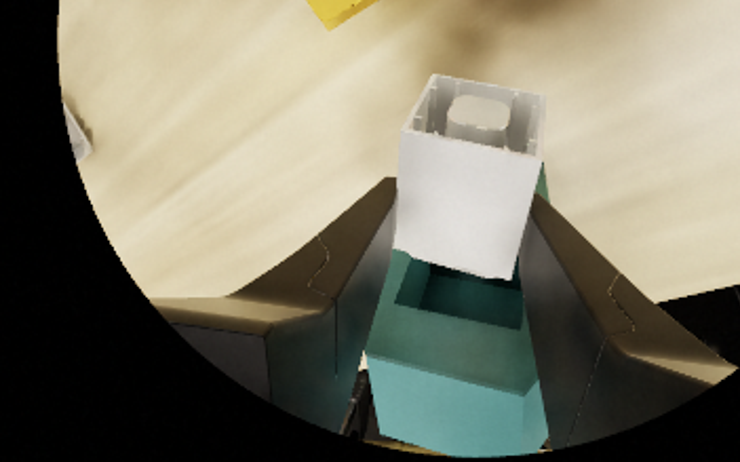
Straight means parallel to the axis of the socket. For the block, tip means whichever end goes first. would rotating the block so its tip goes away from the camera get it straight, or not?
no

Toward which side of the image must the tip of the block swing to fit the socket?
Right

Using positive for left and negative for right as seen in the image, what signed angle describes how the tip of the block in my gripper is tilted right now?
8°

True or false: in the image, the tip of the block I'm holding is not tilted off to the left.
False

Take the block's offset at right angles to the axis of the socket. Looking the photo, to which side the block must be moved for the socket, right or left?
Right

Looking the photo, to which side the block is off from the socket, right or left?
Left

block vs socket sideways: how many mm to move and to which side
1.9 mm, right

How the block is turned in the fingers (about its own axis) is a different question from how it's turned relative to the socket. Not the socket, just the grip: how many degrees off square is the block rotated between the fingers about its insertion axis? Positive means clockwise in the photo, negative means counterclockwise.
10°

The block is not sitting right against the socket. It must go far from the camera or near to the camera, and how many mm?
Near to the camera, by 2.3 mm.

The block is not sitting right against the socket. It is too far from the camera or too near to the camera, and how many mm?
Too far from the camera, by 2.3 mm.
